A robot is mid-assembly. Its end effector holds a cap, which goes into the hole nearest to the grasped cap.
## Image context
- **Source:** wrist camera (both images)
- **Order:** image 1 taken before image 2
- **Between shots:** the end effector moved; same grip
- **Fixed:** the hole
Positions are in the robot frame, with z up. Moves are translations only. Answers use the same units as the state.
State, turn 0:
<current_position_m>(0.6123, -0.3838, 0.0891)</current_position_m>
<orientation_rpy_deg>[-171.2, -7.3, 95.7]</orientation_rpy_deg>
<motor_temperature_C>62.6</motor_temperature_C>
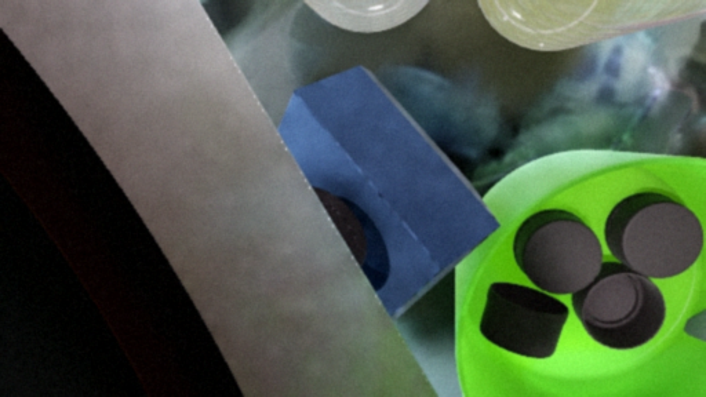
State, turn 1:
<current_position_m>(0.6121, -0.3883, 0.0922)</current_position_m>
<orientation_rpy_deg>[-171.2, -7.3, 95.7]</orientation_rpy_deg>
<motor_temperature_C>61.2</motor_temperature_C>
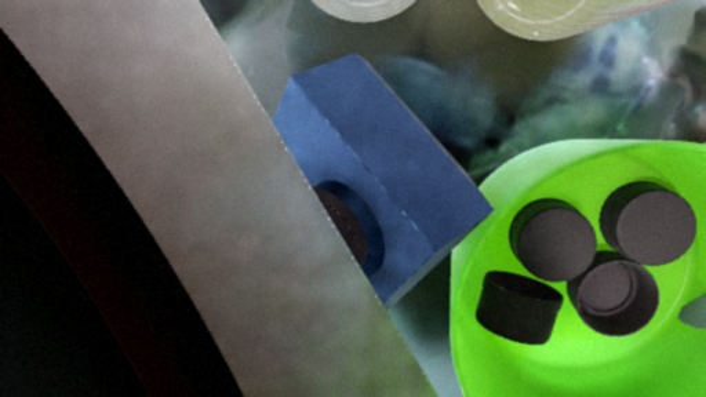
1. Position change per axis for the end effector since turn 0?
(-0.0002, -0.0045, 0.0031)

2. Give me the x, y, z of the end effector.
(0.6121, -0.3883, 0.0922)

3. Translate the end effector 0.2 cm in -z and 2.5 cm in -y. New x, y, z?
(0.6121, -0.4133, 0.0902)
